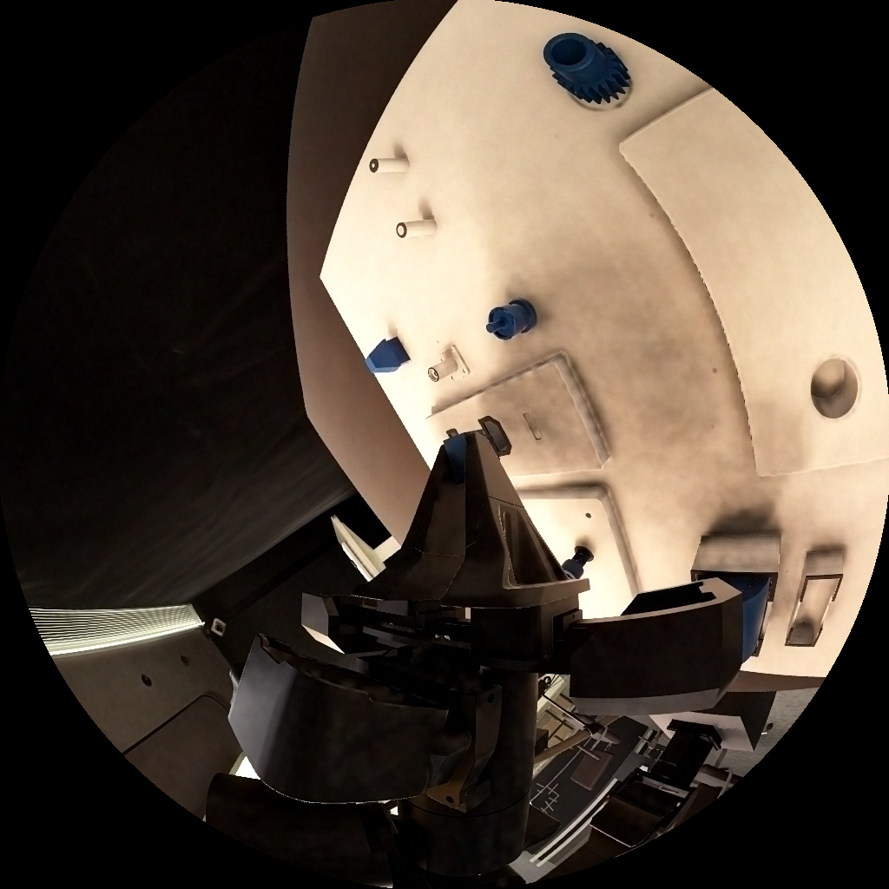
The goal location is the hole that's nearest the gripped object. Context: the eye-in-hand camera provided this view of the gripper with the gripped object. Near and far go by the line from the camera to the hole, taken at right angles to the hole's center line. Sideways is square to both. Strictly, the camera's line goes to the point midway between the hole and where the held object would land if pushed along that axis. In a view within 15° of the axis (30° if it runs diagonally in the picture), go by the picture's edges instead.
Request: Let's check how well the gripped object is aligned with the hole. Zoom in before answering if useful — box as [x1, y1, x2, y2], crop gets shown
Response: [420, 390, 540, 510]
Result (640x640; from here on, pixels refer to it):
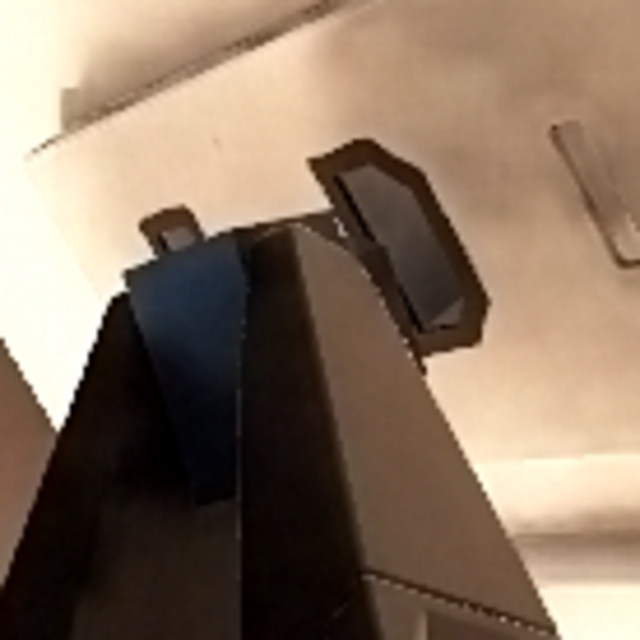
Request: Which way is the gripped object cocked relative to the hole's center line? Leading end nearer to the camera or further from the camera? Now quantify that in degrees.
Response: further, 26°
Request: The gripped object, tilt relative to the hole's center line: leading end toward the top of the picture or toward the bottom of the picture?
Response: down
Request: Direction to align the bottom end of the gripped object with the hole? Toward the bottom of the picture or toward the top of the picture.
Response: up
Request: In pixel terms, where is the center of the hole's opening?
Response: (406, 248)
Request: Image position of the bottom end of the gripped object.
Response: (372, 321)
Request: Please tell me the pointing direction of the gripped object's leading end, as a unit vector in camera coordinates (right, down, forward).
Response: [0.60, -0.14, 0.78]
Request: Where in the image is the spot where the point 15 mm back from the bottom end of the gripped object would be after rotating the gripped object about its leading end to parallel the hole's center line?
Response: (265, 406)
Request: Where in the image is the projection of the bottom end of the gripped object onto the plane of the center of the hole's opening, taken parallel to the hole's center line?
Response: (434, 271)
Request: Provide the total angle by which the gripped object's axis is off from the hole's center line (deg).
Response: 28°
